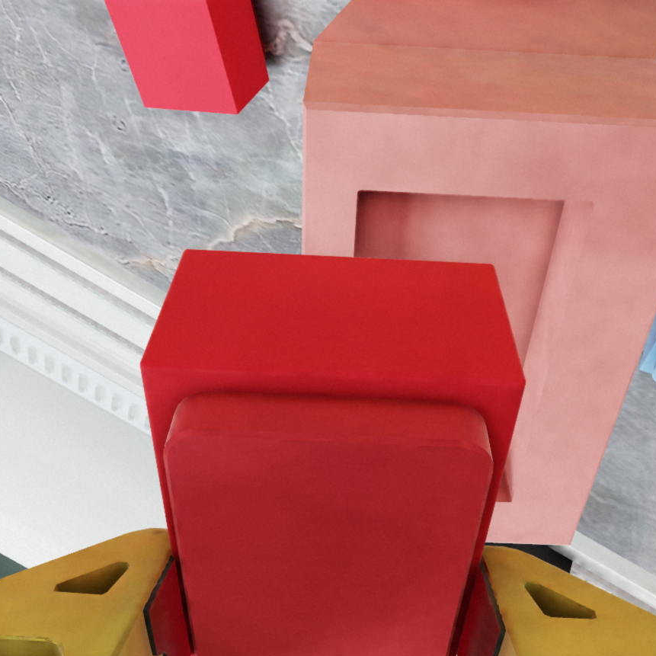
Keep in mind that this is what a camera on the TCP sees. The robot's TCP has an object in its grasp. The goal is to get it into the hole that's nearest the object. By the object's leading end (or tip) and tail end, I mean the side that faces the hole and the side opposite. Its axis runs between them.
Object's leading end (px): [330, 476]
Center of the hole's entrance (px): [447, 371]
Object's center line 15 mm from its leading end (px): [325, 573]
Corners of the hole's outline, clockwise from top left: [357, 189], [595, 201], [511, 502], [339, 495]
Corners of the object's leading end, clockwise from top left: [182, 247], [495, 263], [425, 623], [222, 615]
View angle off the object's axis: 46°
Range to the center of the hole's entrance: 13.7 cm

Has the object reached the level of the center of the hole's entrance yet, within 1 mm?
No
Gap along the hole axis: 41.7 mm
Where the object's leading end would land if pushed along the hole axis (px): [337, 301]
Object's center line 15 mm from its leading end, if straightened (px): [326, 572]

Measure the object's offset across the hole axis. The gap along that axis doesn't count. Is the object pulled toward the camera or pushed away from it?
pulled
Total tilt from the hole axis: 0°
